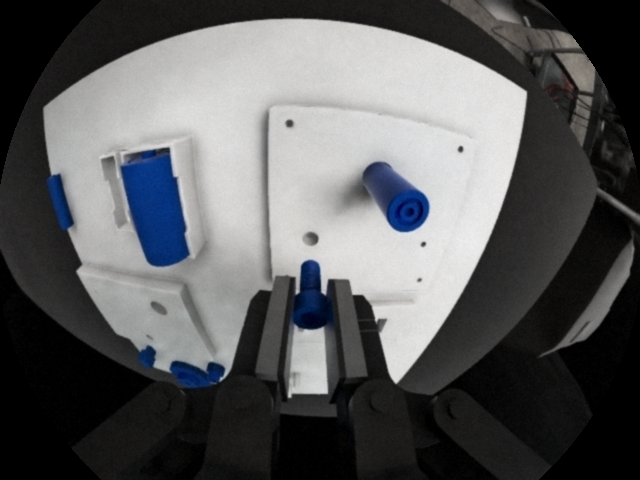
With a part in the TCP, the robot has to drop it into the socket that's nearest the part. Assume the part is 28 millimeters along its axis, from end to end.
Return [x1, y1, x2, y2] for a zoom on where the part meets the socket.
[220, 190, 360, 330]
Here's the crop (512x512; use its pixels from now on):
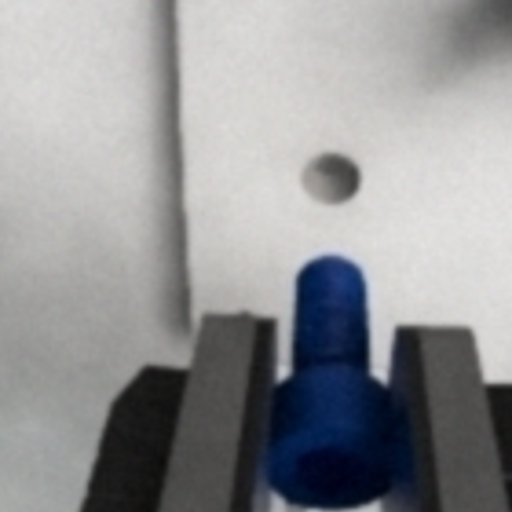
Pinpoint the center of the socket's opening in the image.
(330, 180)
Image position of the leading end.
(331, 283)
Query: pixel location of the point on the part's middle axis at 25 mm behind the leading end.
(331, 447)
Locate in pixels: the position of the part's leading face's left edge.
(295, 283)
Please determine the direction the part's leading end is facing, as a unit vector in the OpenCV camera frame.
[-0.03, -0.52, 0.85]
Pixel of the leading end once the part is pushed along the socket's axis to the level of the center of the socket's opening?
(332, 151)
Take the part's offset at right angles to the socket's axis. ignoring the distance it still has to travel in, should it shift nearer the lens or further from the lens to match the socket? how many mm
further from the lens, 5.0 mm
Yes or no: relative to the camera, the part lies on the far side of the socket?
No
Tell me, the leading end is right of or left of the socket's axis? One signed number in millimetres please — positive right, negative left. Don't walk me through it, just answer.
0.3
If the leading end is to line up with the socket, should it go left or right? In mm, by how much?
Left, 0.3 mm
